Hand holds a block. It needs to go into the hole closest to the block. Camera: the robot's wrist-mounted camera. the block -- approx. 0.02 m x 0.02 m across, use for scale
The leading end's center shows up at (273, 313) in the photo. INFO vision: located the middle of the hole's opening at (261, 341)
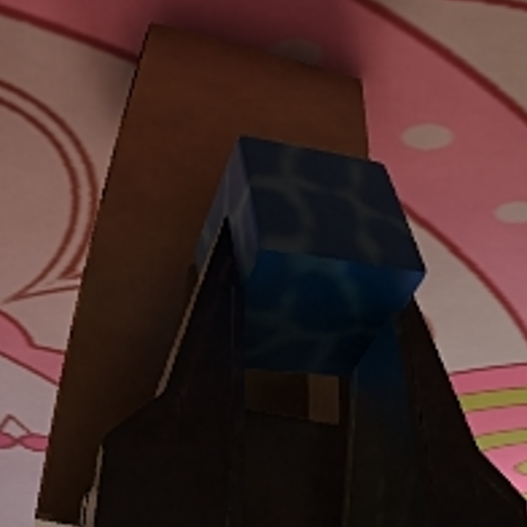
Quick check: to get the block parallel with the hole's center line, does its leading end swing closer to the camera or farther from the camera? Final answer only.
farther
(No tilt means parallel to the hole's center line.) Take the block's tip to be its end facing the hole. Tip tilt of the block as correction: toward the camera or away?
As correction, the tip should be tilted 5° away from the camera.
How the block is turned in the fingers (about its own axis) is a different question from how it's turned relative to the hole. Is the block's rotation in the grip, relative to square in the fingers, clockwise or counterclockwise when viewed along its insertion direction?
Counterclockwise
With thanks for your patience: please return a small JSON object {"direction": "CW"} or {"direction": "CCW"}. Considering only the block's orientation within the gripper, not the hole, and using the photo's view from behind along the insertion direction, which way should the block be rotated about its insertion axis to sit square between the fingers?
{"direction": "CW"}
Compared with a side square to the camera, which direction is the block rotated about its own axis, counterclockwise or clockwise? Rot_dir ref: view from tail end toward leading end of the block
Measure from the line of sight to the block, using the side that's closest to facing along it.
counterclockwise
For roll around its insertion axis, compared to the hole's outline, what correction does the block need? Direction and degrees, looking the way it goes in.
Clockwise 9°
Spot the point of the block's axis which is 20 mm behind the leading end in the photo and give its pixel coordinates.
(331, 198)
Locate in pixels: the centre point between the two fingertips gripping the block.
(304, 240)
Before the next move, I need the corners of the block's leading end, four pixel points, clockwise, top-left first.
(192, 249), (328, 267), (359, 380), (207, 369)
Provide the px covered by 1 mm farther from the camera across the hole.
5.7
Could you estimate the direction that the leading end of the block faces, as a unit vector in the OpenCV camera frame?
[-0.36, 0.65, 0.67]
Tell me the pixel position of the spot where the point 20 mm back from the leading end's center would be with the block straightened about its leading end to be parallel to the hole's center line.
(328, 208)
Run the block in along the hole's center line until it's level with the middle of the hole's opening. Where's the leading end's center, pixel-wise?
(260, 339)
